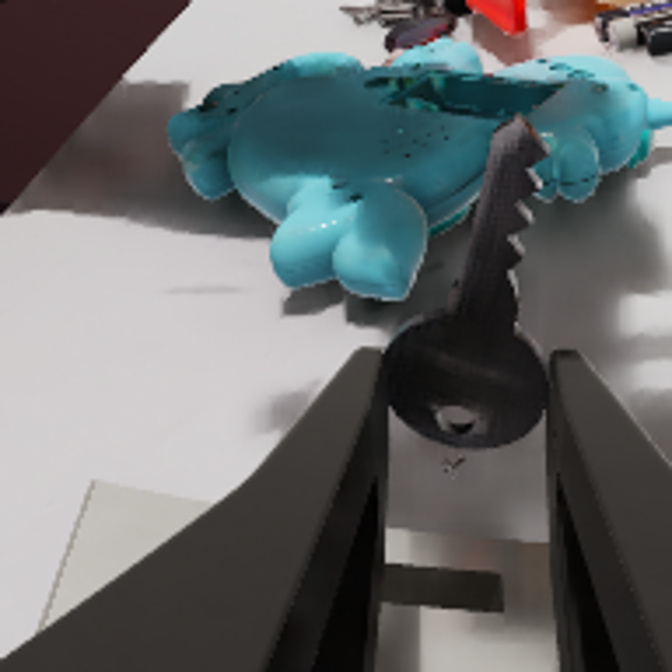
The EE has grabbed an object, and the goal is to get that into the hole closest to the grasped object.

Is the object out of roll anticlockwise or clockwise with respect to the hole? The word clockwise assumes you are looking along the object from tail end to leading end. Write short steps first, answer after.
Across its leading end, its midline runs from [407, 430] to [494, 451]
Matched to the hole, that would run from [406, 436] to [495, 446]
So it's rolled about 11° clockwise
Answer: clockwise
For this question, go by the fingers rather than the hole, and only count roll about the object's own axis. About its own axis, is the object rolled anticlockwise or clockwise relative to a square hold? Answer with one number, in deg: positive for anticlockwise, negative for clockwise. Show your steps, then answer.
Across its leading end, its midline runs from [407, 430] to [494, 451]
Square in the fingers, that would run from [406, 435] to [495, 447]
So it's rolled about 9° clockwise
Answer: -9
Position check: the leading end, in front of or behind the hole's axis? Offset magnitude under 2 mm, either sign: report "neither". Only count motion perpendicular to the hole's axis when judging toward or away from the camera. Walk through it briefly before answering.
Leading end at [451, 441], hole at [414, 585]
Gap along the axis ≈ 30.1 mm
Pushed straight in, it lands at [418, 587]
Its miss has a component of 0.9 px toward the viewer
Scale that way ≈ 5.55 px/mm
Offset = 0.9 / 5.55 = 0.2 mm
Answer: neither
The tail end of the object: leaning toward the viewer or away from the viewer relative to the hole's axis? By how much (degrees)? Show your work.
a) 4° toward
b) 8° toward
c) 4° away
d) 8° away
Leading end at [451, 441]
30 mm back along its center line: [499, 225]
If it were straight, that would be at [496, 235]
The difference has a component of 10.1 px away from the viewer
At about 5.13 px/mm, that's 10.1 / 5.13 = 2.0 mm
Its tail end leans asin(2.0 / 30) = 4° that way, so its leading end points toward the viewer
Answer: c
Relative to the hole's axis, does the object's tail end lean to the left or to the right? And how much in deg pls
0°
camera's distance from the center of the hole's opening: 14.2 cm
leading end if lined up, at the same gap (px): [446, 439]
